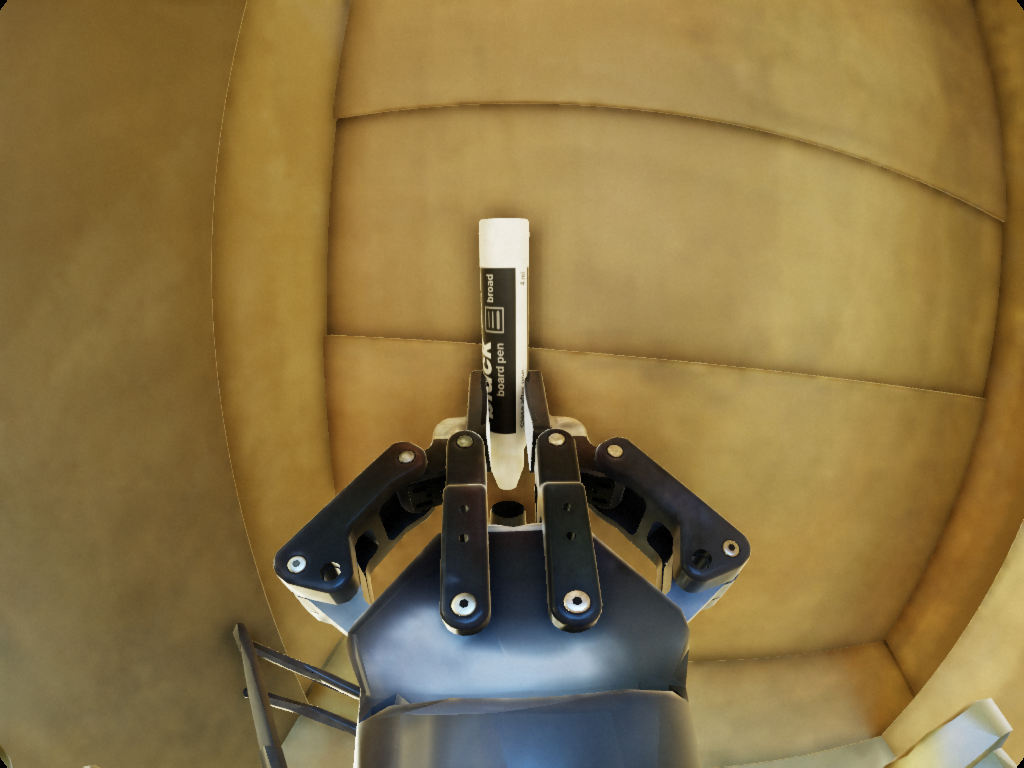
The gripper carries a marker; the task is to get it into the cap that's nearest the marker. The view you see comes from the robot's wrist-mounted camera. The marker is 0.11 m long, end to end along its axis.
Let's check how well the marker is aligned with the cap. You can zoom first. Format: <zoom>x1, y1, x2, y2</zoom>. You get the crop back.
<zoom>400, 370, 590, 560</zoom>
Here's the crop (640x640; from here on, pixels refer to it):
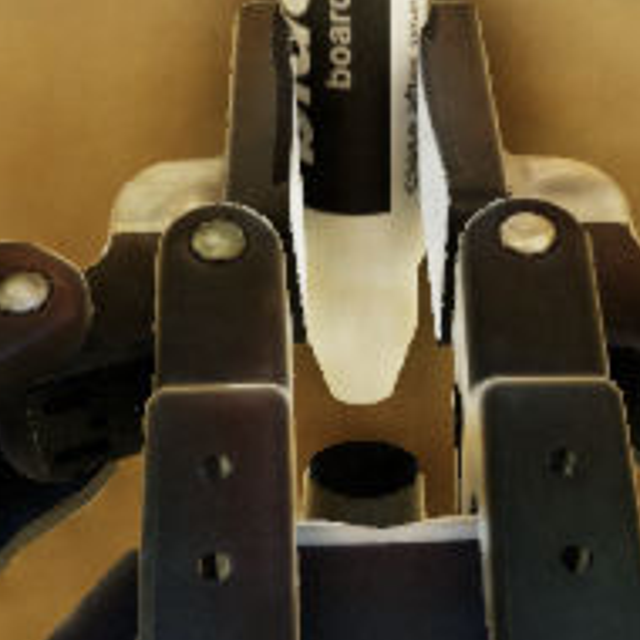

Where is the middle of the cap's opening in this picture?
(363, 470)

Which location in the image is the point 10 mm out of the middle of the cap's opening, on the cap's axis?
(363, 404)

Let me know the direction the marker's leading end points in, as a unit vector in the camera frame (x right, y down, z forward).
[0.01, 0.95, 0.31]

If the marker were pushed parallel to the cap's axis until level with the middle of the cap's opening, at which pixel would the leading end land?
(360, 462)

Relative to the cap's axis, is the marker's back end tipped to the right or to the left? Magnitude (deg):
1 deg left

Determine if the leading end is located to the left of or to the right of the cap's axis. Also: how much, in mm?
0 mm

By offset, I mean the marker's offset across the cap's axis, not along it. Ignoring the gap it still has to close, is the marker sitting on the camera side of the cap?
No
